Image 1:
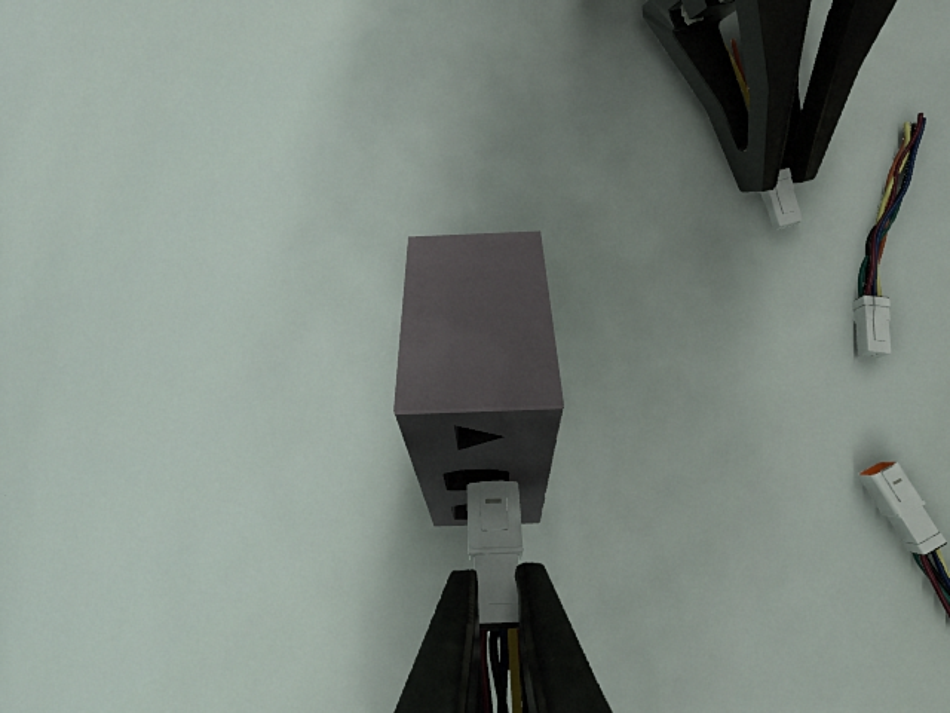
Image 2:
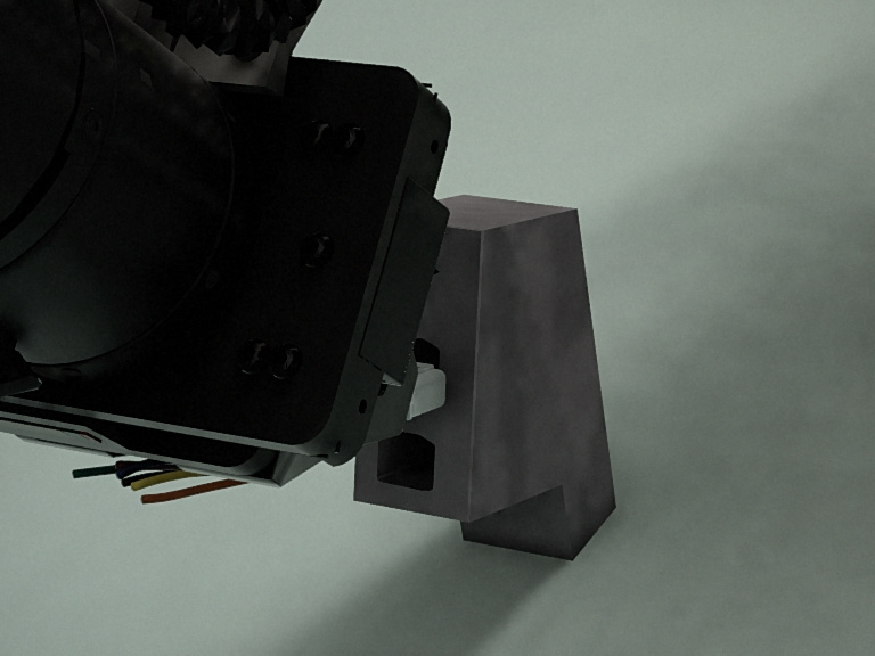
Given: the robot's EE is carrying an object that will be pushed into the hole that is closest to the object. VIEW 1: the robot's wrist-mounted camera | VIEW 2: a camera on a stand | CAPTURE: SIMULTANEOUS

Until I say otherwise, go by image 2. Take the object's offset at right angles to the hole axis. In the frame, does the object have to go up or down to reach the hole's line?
It has to go up in the frame.

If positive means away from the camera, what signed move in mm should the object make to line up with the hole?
+2 mm
